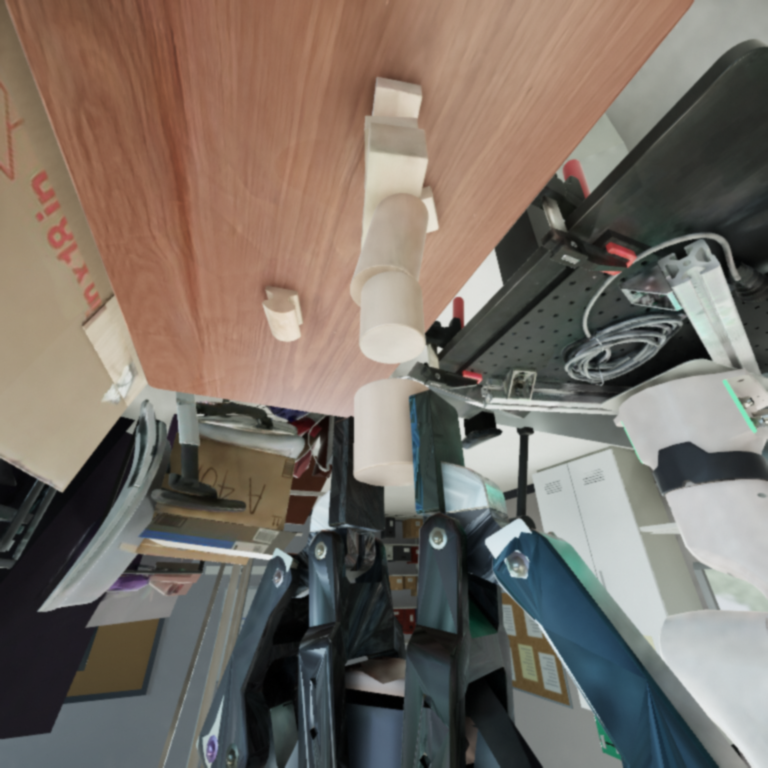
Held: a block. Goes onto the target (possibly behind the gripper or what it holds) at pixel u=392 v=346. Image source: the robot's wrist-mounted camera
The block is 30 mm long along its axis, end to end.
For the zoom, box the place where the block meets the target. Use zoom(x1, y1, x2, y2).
zoom(240, 270, 550, 580)
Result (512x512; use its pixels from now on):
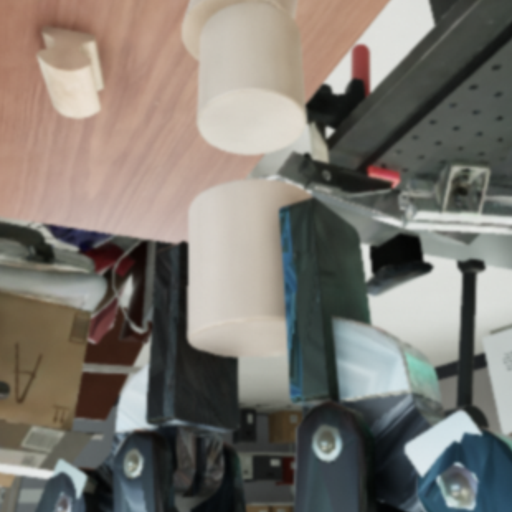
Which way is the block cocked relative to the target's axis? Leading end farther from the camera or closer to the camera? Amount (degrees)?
0 deg
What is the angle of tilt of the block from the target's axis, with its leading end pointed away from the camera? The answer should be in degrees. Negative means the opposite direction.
0
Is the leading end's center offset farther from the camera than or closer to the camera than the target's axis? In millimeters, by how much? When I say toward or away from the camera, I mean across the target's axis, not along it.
Closer, 7.0 mm
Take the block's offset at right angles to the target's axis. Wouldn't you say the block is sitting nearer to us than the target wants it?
Yes
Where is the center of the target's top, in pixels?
[252, 126]
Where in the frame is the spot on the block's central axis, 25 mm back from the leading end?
[257, 318]
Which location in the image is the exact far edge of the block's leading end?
[253, 236]
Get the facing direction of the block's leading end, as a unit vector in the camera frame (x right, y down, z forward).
[-0.03, -0.87, 0.49]
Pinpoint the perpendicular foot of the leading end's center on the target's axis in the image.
[254, 223]
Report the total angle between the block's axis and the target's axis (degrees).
1 deg
